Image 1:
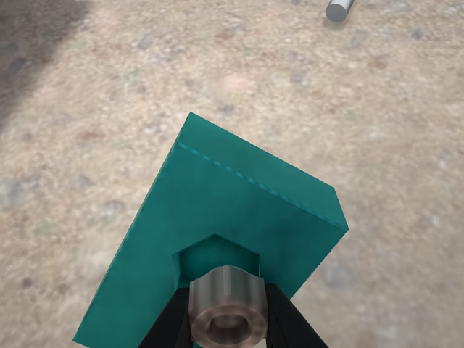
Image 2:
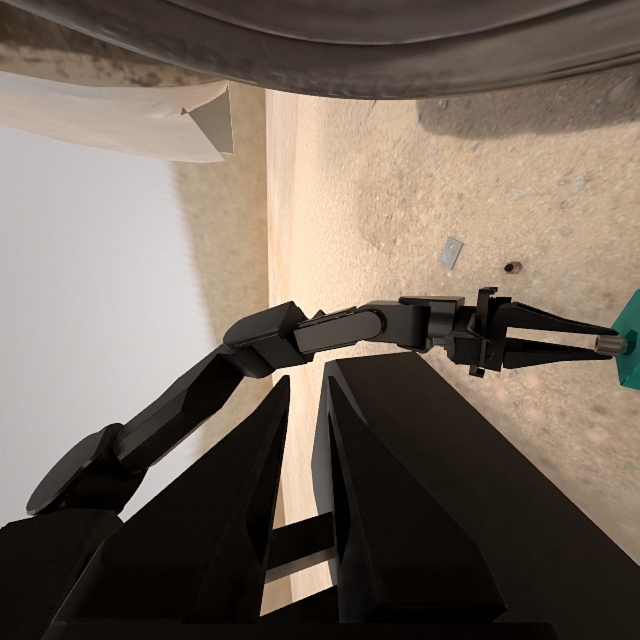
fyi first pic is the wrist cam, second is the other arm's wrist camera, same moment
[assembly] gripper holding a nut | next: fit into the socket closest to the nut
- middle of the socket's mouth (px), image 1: [216, 275]
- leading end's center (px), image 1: [226, 282]
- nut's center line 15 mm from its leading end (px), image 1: [229, 328]
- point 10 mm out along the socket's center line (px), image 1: [213, 301]
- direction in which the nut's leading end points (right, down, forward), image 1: [-0.04, -0.52, 0.86]
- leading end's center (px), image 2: [625, 346]
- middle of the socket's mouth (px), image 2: [628, 343]
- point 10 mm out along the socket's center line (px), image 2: [610, 340]
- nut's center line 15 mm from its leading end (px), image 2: [597, 342]
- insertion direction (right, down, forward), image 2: [0.75, 0.19, -0.64]
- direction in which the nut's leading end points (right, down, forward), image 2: [0.69, 0.12, -0.71]
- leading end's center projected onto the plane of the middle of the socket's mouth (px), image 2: [626, 346]
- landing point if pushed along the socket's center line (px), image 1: [227, 280]
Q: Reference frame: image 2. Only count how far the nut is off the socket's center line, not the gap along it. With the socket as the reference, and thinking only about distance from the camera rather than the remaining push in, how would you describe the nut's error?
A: Further from the camera than the target
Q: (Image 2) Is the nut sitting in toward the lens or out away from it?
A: out
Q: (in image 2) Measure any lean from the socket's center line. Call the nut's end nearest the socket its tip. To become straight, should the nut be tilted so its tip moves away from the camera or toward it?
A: It should be tilted so its tip moves away from the camera.
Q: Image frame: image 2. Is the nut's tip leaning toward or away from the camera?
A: It's leaning toward the camera.
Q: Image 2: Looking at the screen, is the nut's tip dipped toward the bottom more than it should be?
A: No
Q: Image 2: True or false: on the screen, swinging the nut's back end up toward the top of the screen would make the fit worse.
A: False
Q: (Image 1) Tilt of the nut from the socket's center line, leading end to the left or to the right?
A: left
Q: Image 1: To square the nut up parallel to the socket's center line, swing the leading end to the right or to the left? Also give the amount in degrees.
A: right, 6°
